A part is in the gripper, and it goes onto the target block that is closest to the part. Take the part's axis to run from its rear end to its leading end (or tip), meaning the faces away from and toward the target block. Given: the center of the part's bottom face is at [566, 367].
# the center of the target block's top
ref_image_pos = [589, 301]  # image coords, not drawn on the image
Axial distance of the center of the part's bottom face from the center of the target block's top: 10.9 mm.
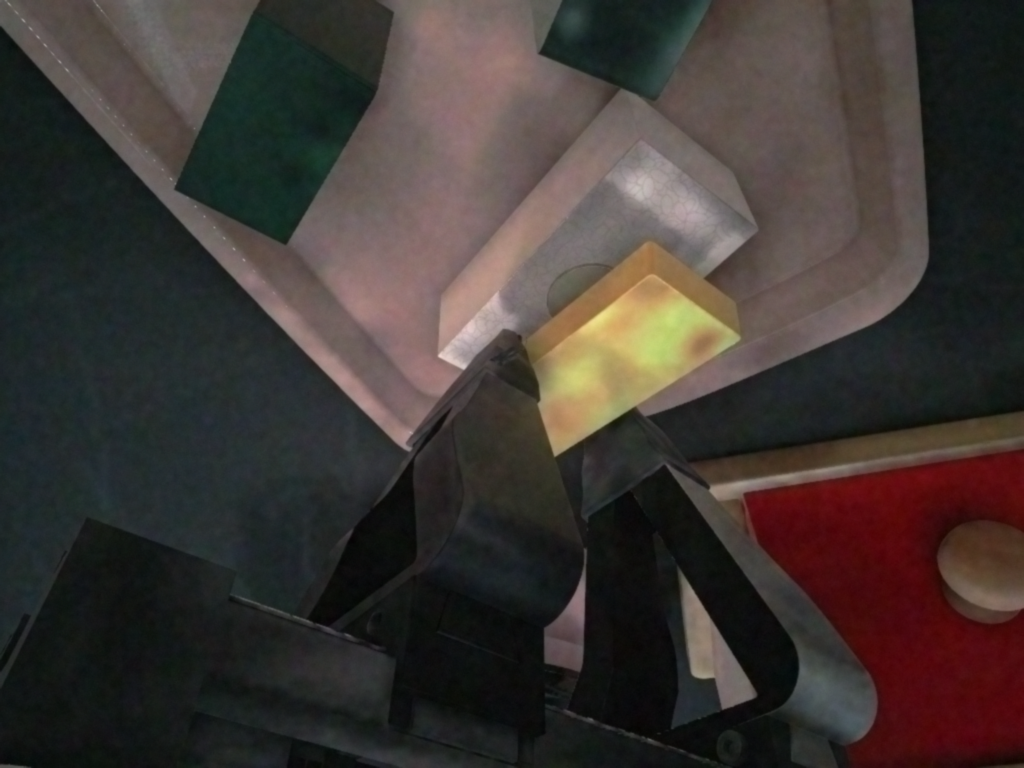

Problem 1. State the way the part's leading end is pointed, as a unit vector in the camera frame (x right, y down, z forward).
[0.09, -0.76, 0.64]

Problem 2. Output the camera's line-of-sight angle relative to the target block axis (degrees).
39.7

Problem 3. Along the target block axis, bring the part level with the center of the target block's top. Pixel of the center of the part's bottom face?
[562, 334]

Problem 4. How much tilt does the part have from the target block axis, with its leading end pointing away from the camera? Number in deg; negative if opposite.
-3.6

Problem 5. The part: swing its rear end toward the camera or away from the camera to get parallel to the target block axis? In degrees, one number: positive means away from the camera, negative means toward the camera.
-3.6

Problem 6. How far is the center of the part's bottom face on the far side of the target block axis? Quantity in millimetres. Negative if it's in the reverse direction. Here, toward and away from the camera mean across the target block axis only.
9

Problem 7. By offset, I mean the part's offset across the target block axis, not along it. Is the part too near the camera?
No
